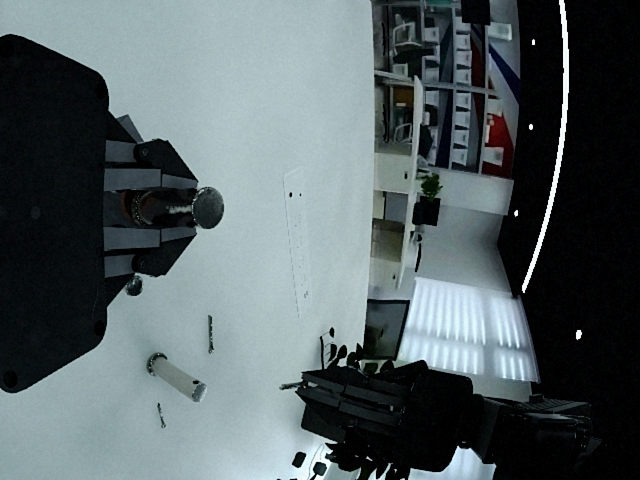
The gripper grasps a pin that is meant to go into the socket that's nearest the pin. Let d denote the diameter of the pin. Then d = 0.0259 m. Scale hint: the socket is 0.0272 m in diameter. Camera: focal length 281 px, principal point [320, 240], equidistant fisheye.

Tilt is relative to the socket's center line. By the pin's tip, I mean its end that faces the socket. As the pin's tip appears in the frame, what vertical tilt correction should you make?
Tip tilted up
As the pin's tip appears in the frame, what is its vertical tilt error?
Tip tilted down
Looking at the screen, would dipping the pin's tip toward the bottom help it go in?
No
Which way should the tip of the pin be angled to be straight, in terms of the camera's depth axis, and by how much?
Toward the camera, 7°
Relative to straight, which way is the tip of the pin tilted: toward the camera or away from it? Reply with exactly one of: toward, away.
away
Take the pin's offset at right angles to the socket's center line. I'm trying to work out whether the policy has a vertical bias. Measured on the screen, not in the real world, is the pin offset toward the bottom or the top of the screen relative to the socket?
Bottom
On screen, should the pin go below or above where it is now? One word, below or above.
above
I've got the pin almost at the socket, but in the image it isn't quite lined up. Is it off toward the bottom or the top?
bottom
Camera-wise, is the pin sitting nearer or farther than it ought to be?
farther
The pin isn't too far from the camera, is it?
Yes, it is.
